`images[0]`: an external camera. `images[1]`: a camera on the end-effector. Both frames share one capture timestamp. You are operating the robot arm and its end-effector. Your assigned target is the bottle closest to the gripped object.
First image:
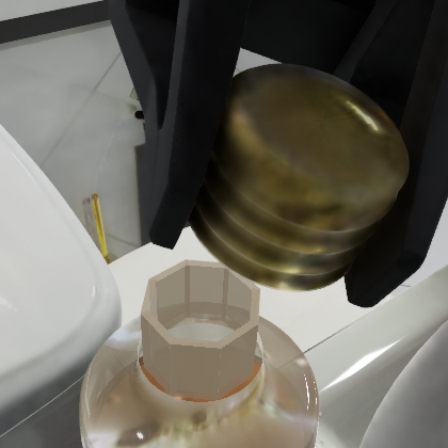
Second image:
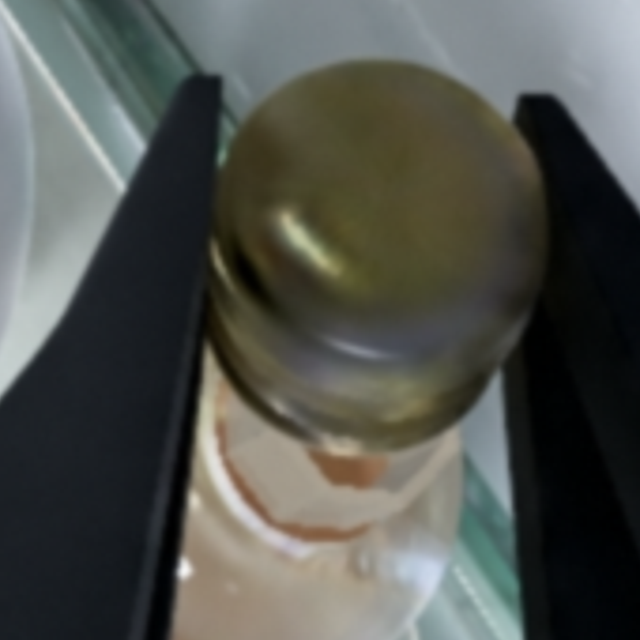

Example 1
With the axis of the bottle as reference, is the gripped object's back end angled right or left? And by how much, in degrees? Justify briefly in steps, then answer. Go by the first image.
Leading end at [273, 216]
10 mm back along its center line: [299, 167]
If it were straight, that would be at [279, 159]
The difference has a component of 19.5 px right
At about 7.53 px/mm, that's 19.5 / 7.53 = 2.6 mm
Its back end leans asin(2.6 / 10) = 15° that way, so its leading end points left
Answer: Right, 15 degrees

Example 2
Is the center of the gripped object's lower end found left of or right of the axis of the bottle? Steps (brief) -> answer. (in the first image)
Leading end at [273, 216], bottle at [202, 301]
Gap along the axis ≈ 21.8 mm
Pushed straight on, it lands at [260, 317]
Its miss has a component of 59.6 px right
Scale that way ≈ 5.97 px/mm
Offset = 59.6 / 5.97 = 10.0 mm
Answer: Right

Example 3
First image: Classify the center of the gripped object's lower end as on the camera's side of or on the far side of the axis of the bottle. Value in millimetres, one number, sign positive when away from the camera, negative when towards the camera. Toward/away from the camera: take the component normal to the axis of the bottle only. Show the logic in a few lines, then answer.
The first image: leading end at [273, 216], bottle at [202, 301]
The second image: leading end at [354, 291], bottle at [365, 393]
Let g be the gap along the axis, d the offset away from the first image's camera, and s the offset to the right in the first image
s ≈ 10.0 mm
In the first image it looks 12.3 mm out along the axis: 0.68 g + 0.73 d - 0.05 s = 12.3
In the second image it looks 2.9 mm out along the axis: 0.43 g - 0.45 d - 0.78 s = 2.9
Solving: g = 21.9 mm, d = -2.9 mm
Answer: -2.9

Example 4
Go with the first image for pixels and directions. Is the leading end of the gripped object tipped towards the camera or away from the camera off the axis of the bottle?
Away

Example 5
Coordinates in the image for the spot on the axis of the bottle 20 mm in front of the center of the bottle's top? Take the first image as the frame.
[205, 209]

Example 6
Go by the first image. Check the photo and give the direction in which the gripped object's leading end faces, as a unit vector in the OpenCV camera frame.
[-0.31, 0.64, 0.71]

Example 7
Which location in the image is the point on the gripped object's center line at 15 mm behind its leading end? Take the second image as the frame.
[378, 213]

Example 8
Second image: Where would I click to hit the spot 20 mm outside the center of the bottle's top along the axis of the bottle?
[454, 344]

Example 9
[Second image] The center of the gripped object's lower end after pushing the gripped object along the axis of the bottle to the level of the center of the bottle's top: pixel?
[269, 352]

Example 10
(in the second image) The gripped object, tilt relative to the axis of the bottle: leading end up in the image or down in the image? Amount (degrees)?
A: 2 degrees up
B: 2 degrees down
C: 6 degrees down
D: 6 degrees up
C

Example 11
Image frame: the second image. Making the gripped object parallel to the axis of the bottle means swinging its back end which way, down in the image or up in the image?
Down
